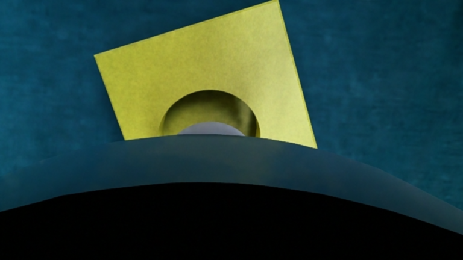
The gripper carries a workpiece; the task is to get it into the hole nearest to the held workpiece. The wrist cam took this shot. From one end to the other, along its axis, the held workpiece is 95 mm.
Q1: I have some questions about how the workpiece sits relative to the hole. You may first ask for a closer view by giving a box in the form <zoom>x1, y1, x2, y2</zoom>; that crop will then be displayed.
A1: <zoom>80, 30, 310, 260</zoom>
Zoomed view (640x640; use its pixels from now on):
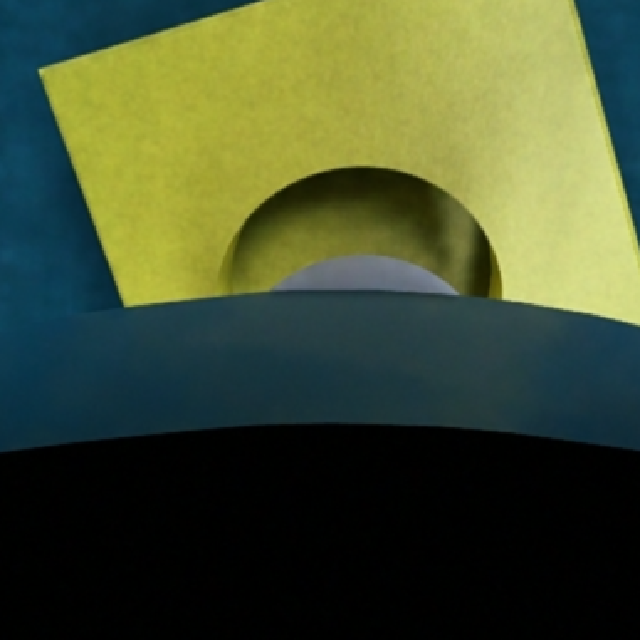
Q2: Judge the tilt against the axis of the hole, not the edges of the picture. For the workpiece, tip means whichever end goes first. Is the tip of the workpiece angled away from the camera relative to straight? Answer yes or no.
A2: yes
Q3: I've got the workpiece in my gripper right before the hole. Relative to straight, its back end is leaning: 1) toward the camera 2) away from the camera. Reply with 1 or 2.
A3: 1
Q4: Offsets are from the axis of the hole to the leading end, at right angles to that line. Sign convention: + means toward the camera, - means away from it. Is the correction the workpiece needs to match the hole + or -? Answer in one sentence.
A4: The correction is +.
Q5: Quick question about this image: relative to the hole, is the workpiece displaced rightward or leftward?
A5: It's displaced rightward.
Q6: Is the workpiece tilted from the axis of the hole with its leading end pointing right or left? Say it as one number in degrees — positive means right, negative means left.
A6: 0
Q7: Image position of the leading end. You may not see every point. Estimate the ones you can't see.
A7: (359, 380)
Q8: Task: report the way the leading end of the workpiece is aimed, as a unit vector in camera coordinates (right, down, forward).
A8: [-0.05, -0.10, 0.99]
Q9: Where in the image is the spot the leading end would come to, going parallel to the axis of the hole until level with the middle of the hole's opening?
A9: (360, 370)
